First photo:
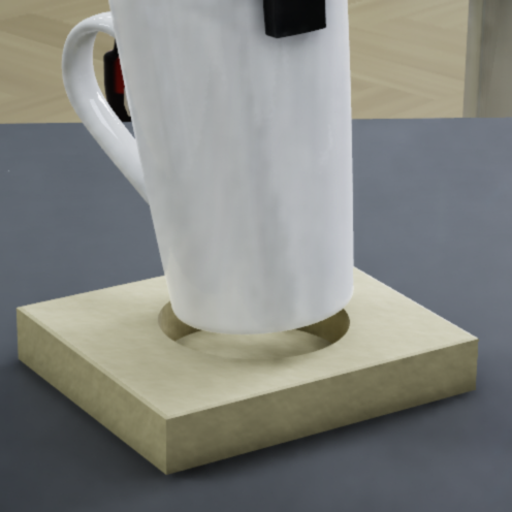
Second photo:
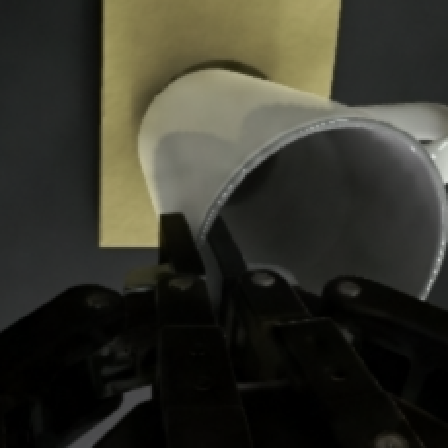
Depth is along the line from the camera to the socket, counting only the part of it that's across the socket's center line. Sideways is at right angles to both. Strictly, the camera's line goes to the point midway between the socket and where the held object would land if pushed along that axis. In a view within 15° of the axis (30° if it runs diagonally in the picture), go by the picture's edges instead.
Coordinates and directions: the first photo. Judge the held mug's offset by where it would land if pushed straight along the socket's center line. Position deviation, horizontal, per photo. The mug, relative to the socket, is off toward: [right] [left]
Right
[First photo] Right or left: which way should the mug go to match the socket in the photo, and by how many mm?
Left, 3.4 mm
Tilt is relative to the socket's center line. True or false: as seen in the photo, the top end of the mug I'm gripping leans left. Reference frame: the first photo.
True
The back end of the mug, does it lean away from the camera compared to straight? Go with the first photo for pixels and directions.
Yes
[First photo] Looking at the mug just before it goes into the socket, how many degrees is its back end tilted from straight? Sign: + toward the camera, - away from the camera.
-2°
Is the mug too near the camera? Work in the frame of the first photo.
Yes
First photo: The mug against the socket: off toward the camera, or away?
toward the camera
